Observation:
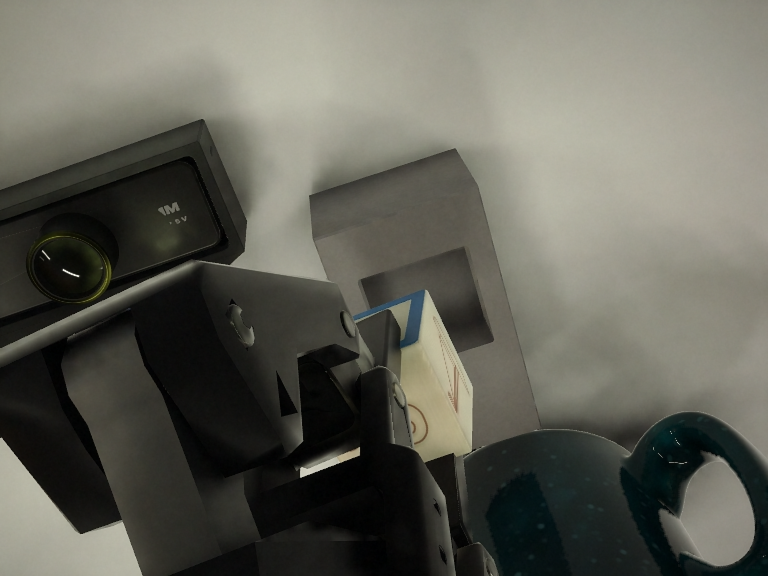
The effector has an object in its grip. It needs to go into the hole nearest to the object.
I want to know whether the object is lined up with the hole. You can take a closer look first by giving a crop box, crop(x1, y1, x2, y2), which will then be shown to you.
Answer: crop(110, 120, 550, 560)
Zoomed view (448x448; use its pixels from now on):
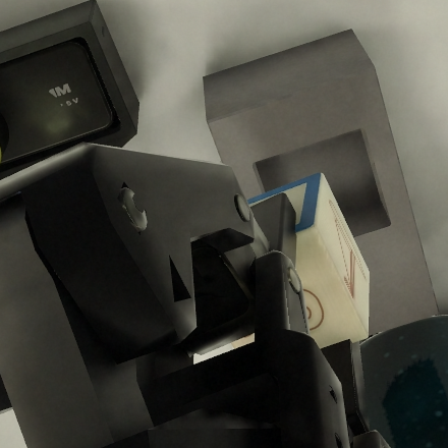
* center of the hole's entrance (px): (323, 195)
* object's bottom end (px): (292, 241)
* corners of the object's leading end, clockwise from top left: (213, 211), (322, 169), (370, 272), (264, 308)
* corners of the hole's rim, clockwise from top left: (251, 163), (364, 127), (391, 225), (285, 259)
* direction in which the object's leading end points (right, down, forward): [0.10, -0.39, 0.92]
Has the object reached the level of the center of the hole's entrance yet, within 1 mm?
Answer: no
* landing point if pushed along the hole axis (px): (280, 191)
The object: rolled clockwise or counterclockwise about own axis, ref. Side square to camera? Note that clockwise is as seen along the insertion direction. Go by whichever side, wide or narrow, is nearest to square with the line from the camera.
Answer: counterclockwise
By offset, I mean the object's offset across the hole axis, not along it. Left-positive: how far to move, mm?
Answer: -11.1 mm
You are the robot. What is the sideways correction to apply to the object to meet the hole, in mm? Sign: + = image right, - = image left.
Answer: +11.1 mm
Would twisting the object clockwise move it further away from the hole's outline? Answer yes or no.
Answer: No
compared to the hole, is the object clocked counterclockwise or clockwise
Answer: counterclockwise
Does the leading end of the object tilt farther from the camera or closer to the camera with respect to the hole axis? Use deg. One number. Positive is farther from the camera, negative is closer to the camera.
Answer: 6
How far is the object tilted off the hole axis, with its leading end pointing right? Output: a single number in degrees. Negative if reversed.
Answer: 11
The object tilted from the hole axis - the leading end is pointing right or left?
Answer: right
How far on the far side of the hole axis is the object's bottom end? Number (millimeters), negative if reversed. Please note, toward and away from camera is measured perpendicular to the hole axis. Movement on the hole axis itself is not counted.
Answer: -4.7
